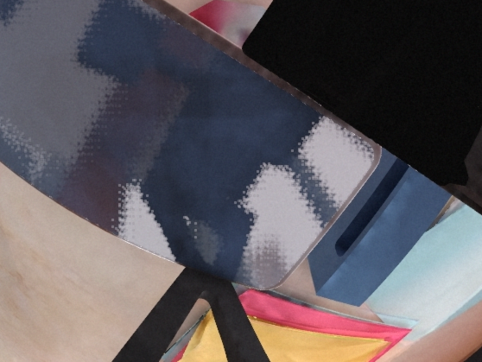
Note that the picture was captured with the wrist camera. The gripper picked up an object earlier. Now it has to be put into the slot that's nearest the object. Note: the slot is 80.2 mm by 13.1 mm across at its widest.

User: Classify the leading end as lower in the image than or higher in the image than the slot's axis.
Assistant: lower

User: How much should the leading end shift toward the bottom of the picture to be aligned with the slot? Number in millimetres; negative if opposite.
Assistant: -24

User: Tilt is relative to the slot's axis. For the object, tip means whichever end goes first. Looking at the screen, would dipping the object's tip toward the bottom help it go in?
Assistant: Yes

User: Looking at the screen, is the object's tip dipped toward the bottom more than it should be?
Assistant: No

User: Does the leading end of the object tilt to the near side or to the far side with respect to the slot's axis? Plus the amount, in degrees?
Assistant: 9° to the far side

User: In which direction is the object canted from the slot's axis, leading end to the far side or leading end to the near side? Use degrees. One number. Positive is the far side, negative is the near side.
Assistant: 9

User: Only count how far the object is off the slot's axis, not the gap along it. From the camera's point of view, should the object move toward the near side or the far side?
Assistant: Toward the far side.
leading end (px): (324, 225)
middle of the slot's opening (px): (381, 192)
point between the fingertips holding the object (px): (257, 194)
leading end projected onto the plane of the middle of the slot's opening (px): (381, 249)
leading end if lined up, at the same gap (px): (333, 165)
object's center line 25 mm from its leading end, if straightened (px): (267, 198)
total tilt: 9°
